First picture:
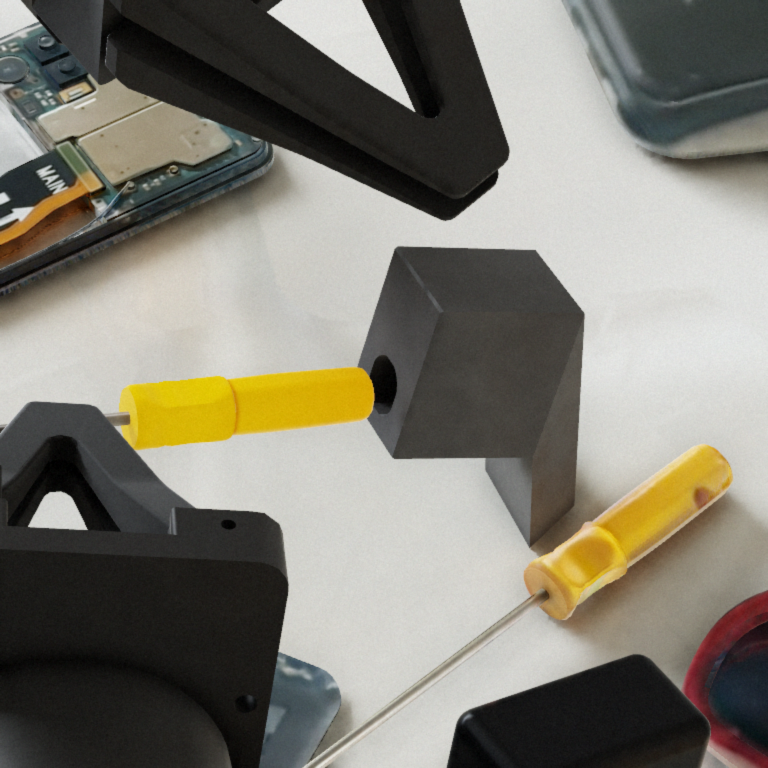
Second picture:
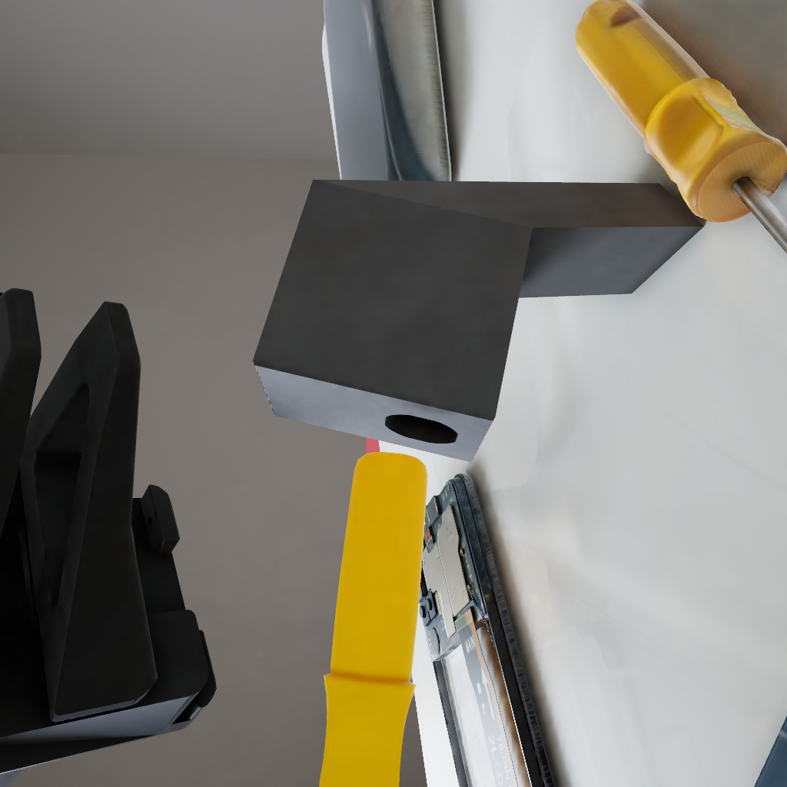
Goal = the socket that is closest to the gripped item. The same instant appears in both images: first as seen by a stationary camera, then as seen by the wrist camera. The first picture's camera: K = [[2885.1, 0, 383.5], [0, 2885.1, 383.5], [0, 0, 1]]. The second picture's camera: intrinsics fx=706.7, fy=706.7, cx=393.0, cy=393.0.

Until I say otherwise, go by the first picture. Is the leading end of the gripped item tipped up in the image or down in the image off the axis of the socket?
up

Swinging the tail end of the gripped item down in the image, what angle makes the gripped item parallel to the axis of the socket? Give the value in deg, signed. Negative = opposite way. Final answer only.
-6

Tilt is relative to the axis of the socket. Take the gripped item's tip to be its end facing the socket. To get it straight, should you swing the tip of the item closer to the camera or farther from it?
farther

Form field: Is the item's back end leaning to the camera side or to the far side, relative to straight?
The back end leans 6° to the far side.

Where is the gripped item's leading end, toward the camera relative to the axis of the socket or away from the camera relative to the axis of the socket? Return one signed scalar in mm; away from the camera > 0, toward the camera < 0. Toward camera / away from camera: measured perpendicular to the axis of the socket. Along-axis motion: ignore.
-7.8

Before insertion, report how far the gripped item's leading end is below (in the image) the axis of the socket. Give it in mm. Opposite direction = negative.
1.6

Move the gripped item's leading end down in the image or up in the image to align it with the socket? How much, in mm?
1.6 mm up
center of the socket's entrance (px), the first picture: (382, 385)
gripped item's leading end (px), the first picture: (367, 392)
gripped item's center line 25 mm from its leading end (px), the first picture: (252, 405)
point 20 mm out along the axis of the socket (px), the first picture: (296, 384)
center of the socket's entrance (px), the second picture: (420, 429)
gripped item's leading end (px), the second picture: (392, 457)
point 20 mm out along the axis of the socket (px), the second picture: (392, 551)
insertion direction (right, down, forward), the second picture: [0.23, -0.91, 0.34]
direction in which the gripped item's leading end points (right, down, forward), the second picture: [0.10, -0.94, 0.32]
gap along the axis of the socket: 7.6 mm
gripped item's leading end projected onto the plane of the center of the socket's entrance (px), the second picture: (404, 410)
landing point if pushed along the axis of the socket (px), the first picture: (400, 392)
